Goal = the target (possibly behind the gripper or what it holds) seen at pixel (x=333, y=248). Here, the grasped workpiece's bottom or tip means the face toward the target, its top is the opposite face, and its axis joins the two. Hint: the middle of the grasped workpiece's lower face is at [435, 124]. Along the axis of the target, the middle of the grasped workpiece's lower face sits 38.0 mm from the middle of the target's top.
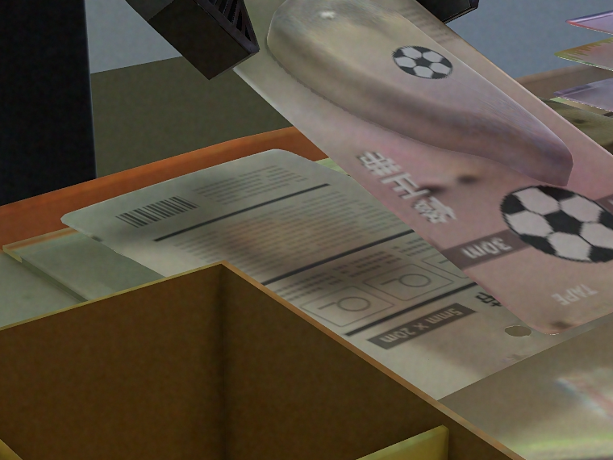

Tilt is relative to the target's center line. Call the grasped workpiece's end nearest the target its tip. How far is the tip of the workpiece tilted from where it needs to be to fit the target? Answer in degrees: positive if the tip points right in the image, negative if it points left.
-11.3°
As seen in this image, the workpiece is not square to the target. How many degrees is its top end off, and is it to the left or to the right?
11.3 degrees, to the right
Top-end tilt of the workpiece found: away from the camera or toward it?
The top end is tilted 14.8° toward the camera.
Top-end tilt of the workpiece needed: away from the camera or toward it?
The top end needs tilting 14.8° away from the camera.
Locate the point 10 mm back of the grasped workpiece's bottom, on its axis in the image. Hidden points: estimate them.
[444, 94]
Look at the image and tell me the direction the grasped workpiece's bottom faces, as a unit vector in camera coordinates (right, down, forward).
[-0.18, 0.77, 0.61]
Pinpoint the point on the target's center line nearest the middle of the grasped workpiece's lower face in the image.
[335, 123]
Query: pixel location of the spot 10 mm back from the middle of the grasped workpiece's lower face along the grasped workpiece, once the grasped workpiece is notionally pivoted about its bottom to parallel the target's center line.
[437, 90]
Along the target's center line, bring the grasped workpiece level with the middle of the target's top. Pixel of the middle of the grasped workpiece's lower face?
[430, 249]
